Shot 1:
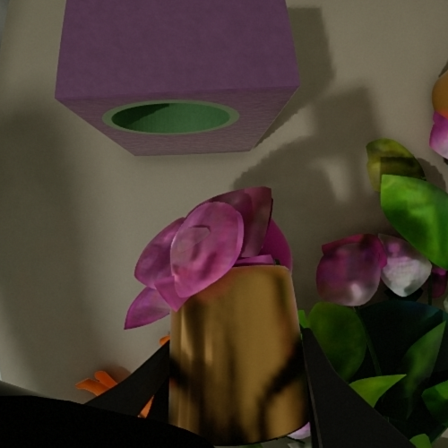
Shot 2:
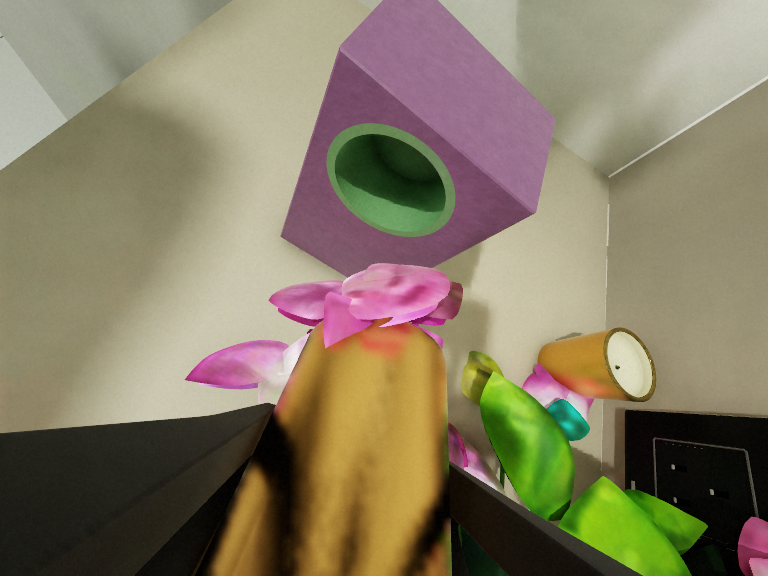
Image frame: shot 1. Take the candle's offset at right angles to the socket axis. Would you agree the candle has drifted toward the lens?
Yes
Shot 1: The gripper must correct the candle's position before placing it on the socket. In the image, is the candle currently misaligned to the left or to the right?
To the right
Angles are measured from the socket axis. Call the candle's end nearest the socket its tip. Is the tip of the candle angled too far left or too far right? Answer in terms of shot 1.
Too far left
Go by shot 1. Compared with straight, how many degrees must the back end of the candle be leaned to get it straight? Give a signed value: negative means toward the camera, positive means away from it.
+20°
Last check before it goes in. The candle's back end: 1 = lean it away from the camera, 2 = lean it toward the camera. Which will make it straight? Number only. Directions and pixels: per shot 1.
1
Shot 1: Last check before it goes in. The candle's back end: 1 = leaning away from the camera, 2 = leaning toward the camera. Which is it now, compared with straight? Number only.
2
